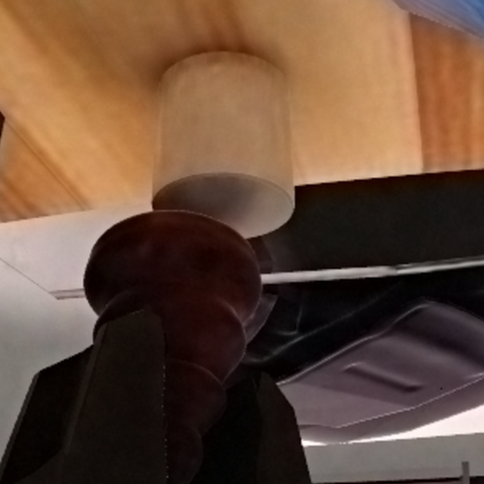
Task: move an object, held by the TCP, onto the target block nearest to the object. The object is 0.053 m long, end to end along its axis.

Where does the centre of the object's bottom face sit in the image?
x=174, y=255
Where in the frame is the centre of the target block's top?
x=223, y=210
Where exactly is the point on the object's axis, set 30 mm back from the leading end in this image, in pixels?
x=166, y=392
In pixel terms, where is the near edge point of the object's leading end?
x=173, y=203
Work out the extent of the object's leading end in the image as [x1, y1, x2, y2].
[96, 203, 251, 300]
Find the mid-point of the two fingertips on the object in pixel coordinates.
x=175, y=369
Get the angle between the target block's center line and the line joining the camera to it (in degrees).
62°
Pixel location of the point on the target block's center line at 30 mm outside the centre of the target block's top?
x=221, y=354
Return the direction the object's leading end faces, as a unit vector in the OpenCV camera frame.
[0.04, -0.86, 0.51]
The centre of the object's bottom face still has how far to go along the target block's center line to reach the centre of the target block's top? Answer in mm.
10.4 mm
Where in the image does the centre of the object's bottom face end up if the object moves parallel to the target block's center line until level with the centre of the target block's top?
x=176, y=208
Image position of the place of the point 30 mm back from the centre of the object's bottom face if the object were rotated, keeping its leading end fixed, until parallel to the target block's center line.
x=169, y=407
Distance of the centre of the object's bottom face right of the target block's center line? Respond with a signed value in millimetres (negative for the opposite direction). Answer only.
-9.3
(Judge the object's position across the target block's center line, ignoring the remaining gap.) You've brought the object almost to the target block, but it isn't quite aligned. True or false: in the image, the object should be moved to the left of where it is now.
False
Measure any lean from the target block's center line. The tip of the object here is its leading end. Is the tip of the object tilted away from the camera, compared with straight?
Yes
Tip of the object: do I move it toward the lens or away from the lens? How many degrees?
Toward the lens, 14°
